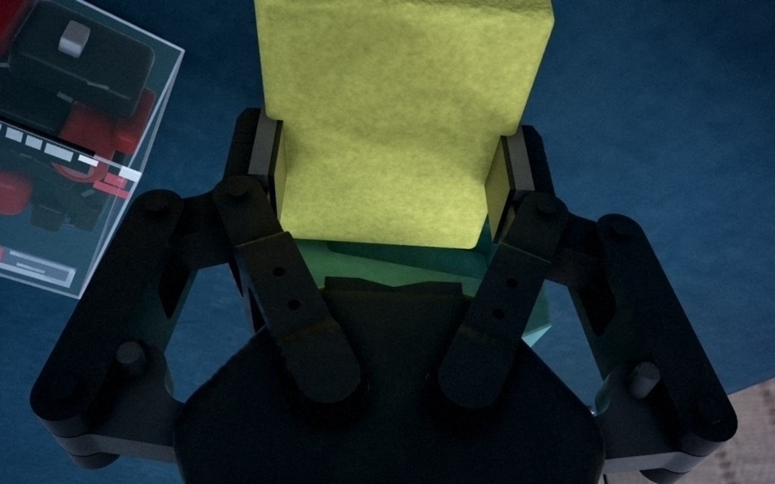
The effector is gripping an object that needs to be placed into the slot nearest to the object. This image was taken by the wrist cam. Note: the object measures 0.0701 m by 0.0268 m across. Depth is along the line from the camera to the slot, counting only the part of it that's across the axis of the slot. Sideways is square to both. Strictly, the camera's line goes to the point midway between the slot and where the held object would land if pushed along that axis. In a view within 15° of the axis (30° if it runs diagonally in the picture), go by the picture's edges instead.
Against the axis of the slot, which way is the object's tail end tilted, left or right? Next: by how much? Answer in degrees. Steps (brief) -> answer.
Leading end at (378, 216)
50 mm back along its center line: (390, 117)
If it were straight, that would be at (423, 114)
The difference has a component of 27.7 px left
At about 3.3 px/mm, that's 27.7 / 3.3 = 8.4 mm
Its tail end leans asin(8.4 / 50) = 10° that way, so its leading end points right
Final answer: Left, 10°
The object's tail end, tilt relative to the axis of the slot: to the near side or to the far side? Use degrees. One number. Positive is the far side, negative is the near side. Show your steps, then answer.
Leading end at (378, 216)
50 mm back along its center line: (390, 117)
If it were straight, that would be at (423, 114)
The difference has a component of 14.4 px to the near side
At about 2.07 px/mm, that's 14.4 / 2.07 = 7.0 mm
Its tail end leans asin(7.0 / 50) = 8° that way, so its leading end points to the far side
Final answer: -8
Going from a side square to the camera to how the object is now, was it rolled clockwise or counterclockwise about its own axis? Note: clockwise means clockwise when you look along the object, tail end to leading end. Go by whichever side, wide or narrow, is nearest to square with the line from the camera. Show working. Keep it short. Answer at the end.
Across its leading end, its midline runs from (283, 210) to (472, 222)
Square to the camera, that would run from (284, 205) to (472, 227)
So it's rolled about 4° counterclockwise
Final answer: Counterclockwise
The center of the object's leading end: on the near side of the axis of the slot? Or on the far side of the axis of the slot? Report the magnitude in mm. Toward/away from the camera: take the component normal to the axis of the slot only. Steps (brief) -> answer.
Leading end at (378, 216), slot at (421, 238)
Gap along the axis ≈ 8.2 mm
Pushed straight in, it lands at (372, 229)
Its miss has a component of 14.2 px to the near side
Scale that way ≈ 1.96 px/mm
Offset = 14.2 / 1.96 = 7.2 mm
Final answer: Near side, 7.2 mm
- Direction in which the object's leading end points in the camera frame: [-0.08, 0.56, 0.82]
